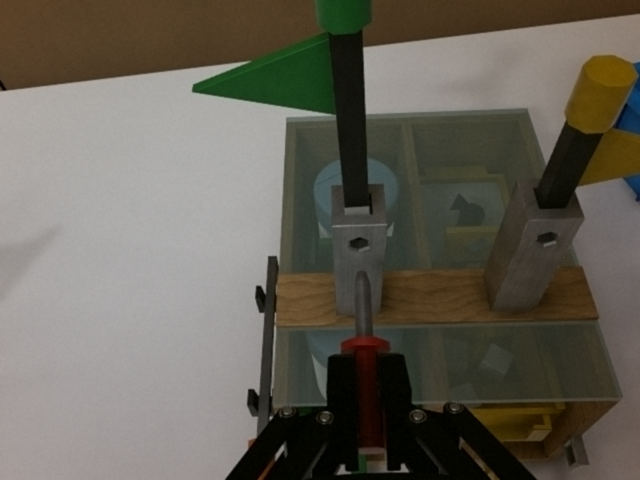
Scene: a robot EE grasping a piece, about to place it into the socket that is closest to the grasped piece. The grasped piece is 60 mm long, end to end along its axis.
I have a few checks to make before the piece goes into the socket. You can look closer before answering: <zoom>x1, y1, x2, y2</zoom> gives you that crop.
<zoom>260, 210, 420, 370</zoom>
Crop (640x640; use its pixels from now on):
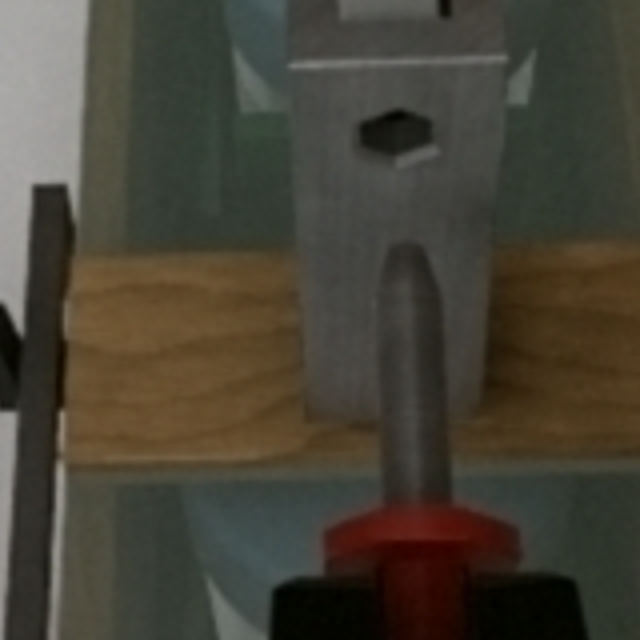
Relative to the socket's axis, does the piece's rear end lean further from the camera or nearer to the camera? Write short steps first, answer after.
Leading end at (405, 248)
30 mm back along its center line: (420, 575)
If it were straight, that would be at (422, 563)
The difference has a component of 13.8 px further from the camera
At about 5.21 px/mm, that's 13.8 / 5.21 = 2.6 mm
Its rear end leans asin(2.6 / 30) = 5° that way, so its leading end points nearer to the camera
Final answer: Further
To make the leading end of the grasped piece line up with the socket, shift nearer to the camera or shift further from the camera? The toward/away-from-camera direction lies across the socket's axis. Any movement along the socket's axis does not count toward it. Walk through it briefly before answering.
Leading end at (405, 248), socket at (396, 138)
Gap along the axis ≈ 15.5 mm
Pushed straight in, it lands at (397, 107)
Its miss has a component of 31.2 px nearer to the camera
Scale that way ≈ 6.26 px/mm
Offset = 31.2 / 6.26 = 5.0 mm
Final answer: Further
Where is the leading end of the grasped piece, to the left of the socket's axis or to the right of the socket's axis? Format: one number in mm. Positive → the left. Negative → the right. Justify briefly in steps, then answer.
Leading end at (405, 248), socket at (396, 138)
Gap along the axis ≈ 15.5 mm
Pushed straight in, it lands at (397, 107)
Its miss has a component of 2.8 px to the right
Scale that way ≈ 10.73 px/mm
Offset = 2.8 / 10.73 = 0.3 mm
Final answer: -0.3
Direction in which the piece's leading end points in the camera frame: [0.00, -0.86, 0.51]
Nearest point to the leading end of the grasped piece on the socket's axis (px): (404, 278)
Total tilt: 5°
